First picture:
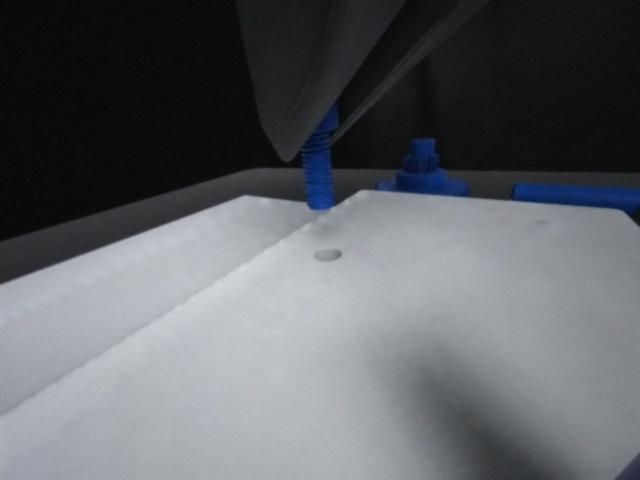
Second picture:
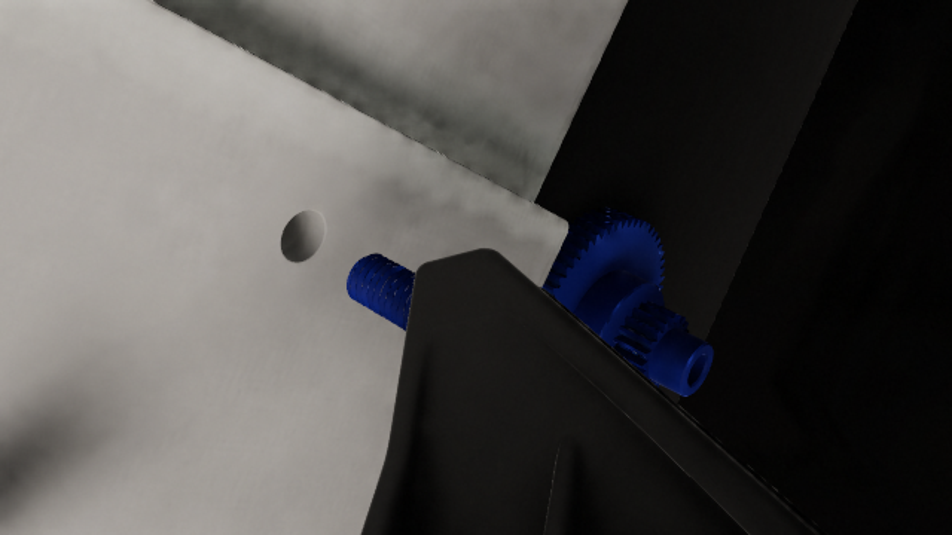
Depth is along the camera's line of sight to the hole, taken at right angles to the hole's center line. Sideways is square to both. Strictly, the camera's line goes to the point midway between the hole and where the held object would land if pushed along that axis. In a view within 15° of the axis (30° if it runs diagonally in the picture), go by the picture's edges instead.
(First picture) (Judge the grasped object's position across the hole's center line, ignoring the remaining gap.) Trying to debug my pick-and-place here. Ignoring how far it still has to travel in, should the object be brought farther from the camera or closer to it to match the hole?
Farther
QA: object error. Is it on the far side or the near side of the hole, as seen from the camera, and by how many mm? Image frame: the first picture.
Near side, 2 mm
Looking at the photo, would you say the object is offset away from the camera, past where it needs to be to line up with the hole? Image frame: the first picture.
No
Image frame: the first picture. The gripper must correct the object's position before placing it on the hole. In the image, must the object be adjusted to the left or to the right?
To the right
